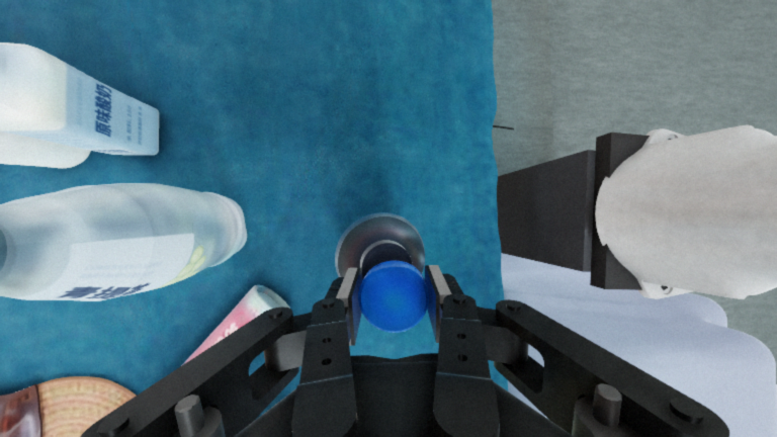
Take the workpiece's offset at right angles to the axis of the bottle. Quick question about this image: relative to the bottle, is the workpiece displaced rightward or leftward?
It's displaced rightward.
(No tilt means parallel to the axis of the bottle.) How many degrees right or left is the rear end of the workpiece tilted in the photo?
7° left.
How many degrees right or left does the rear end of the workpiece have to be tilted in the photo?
7° right.
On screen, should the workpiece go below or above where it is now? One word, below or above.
above
